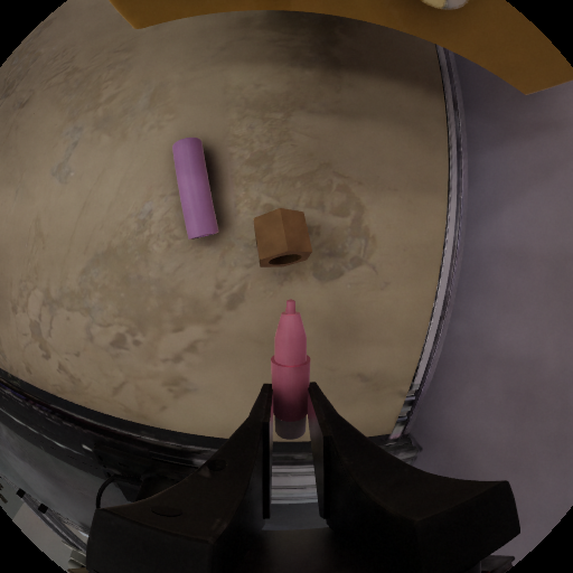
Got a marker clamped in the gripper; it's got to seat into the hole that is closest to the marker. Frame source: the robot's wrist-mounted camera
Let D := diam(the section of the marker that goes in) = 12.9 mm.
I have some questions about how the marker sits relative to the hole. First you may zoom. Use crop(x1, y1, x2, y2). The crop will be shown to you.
crop(170, 190, 370, 390)
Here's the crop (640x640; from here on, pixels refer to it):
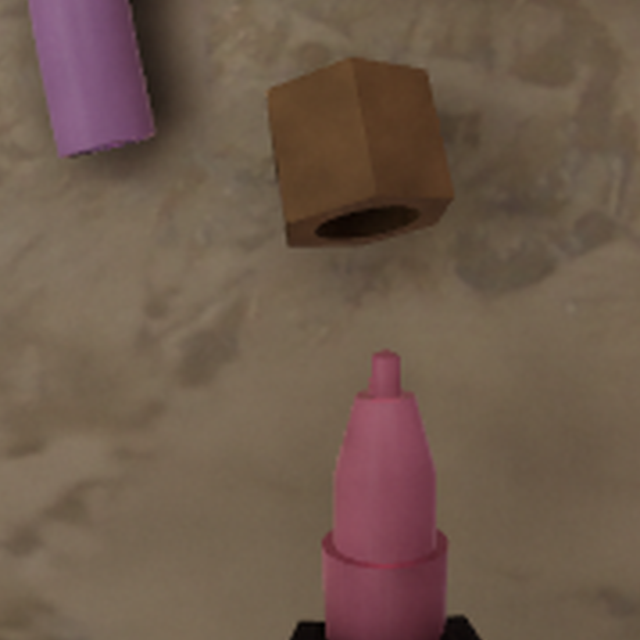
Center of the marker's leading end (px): (385, 349)
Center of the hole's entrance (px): (367, 223)
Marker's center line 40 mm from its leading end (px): (385, 592)
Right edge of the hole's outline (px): (420, 214)
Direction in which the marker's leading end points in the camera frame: [0.00, -0.99, -0.12]
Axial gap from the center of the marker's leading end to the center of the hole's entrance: 20.6 mm
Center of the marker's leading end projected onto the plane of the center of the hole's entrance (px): (361, 216)
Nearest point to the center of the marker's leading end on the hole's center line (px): (391, 351)

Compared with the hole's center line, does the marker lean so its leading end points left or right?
Right

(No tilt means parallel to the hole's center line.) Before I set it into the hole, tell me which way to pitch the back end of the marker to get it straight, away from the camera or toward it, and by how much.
Toward the camera by 15°

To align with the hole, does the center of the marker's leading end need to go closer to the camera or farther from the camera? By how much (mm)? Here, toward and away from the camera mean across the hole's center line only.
Hard to tell from this view: probably between 2.0 mm farther and 12.0 mm farther. I'd look again from closer, or from another side.
